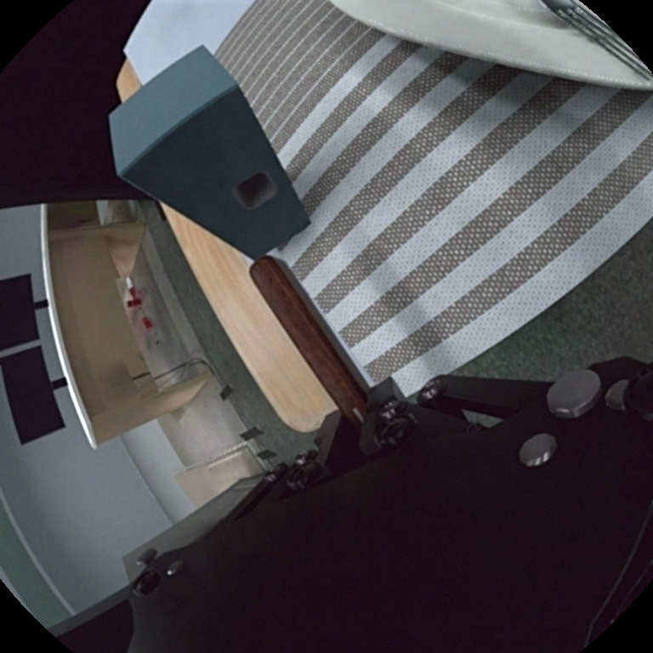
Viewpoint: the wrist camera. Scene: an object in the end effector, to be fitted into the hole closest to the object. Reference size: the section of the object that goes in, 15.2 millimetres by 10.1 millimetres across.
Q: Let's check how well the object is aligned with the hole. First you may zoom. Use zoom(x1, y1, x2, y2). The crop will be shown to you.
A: zoom(90, 100, 440, 450)
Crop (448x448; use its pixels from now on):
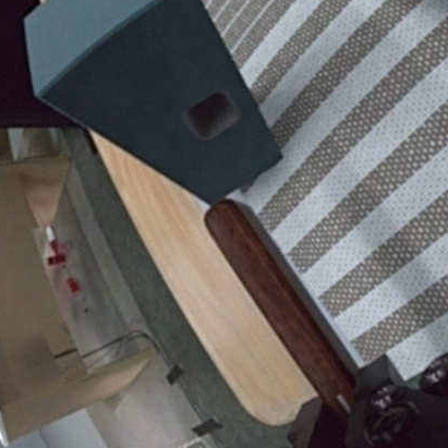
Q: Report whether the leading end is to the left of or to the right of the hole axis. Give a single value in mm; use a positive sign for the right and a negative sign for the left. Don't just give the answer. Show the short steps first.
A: Leading end at (222, 206), hole at (212, 116)
Gap along the axis ≈ 26.8 mm
Pushed straight in, it lands at (182, 133)
Its miss has a component of 34.0 px to the left
Scale that way ≈ 3.53 px/mm
Offset = 34.0 / 3.53 = 9.6 mm
Final answer: -9.6
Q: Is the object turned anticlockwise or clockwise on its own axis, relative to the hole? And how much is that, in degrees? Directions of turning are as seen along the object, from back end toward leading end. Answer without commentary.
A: Anticlockwise, 9 degrees
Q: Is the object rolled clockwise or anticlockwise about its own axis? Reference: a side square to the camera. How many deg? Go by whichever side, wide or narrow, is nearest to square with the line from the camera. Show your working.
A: Across its leading end, its midline runs from (210, 217) to (234, 196)
Square to the camera, that would run from (208, 216) to (236, 197)
So it's rolled about 18° anticlockwise
Final answer: Anticlockwise, 18 degrees
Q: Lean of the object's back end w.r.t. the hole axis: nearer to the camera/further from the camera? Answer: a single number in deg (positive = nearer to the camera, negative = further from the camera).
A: 0
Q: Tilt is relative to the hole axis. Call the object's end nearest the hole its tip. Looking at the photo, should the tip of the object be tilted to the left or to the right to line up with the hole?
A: To the right.
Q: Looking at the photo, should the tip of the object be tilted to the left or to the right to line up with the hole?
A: To the right.
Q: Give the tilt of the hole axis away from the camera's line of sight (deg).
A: 54 degrees
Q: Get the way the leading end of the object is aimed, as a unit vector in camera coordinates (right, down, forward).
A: [-0.56, -0.82, 0.08]
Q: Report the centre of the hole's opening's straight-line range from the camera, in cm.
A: 10.9 cm
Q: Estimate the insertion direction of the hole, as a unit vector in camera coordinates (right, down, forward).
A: [-0.50, -0.86, 0.09]
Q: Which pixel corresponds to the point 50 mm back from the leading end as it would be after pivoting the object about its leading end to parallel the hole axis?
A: (320, 380)
